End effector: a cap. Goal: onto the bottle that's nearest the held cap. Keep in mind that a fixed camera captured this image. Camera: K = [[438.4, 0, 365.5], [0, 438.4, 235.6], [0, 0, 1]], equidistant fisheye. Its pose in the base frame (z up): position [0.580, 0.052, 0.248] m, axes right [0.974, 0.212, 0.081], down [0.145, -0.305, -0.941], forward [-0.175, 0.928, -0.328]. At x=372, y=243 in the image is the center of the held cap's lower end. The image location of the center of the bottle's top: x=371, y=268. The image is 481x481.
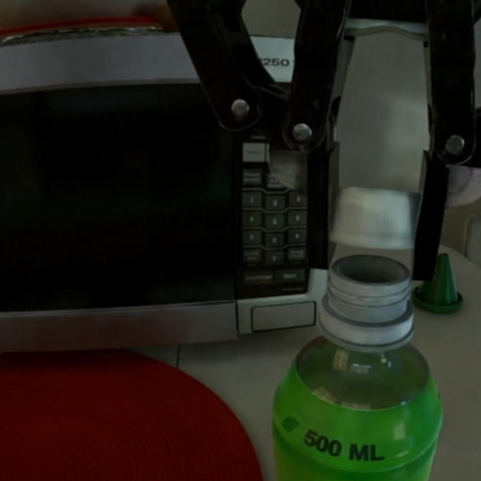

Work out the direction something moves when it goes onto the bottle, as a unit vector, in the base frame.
[0.00, 0.00, -1.00]
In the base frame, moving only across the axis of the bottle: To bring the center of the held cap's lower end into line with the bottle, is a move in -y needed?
yes
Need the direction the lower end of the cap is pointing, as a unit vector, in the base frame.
[0.05, -0.24, -0.97]
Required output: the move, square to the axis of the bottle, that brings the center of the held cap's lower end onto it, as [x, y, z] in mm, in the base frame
[0.8, -3.6, 0.0]
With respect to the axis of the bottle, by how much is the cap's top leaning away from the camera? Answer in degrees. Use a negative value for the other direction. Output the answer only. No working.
14
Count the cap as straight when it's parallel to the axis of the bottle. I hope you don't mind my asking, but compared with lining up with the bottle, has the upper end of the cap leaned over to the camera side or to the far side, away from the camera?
Far side
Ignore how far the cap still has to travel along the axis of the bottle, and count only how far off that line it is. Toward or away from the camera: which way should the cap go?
Toward the camera
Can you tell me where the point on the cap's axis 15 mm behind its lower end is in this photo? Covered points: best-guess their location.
x=376, y=196
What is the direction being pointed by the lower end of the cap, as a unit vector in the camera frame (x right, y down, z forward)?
[-0.08, 0.99, 0.09]
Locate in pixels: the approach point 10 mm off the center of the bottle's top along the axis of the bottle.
x=373, y=239
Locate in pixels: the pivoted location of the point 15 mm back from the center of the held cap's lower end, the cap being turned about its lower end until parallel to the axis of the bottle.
x=376, y=198
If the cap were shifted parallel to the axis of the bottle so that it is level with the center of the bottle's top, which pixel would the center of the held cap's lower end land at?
x=370, y=264
